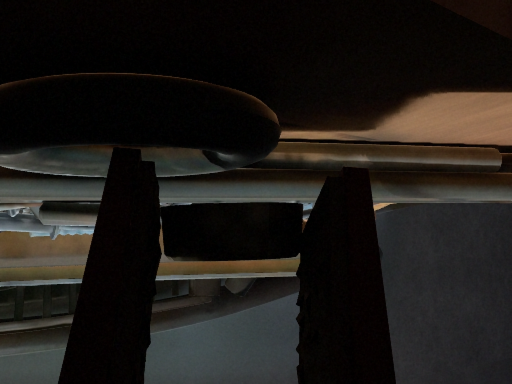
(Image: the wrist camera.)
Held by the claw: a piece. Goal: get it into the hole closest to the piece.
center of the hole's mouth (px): (126, 162)
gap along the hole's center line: 7.9 mm
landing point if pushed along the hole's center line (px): (231, 157)
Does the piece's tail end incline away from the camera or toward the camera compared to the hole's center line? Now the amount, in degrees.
1 degree away
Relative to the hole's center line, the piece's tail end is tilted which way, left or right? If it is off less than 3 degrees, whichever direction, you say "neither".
neither
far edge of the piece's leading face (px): (226, 209)
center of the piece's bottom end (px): (232, 206)
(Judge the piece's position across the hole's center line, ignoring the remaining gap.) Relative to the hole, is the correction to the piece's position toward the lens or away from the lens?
Away from the lens
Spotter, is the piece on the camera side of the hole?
Yes
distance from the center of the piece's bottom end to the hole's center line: 17.9 mm
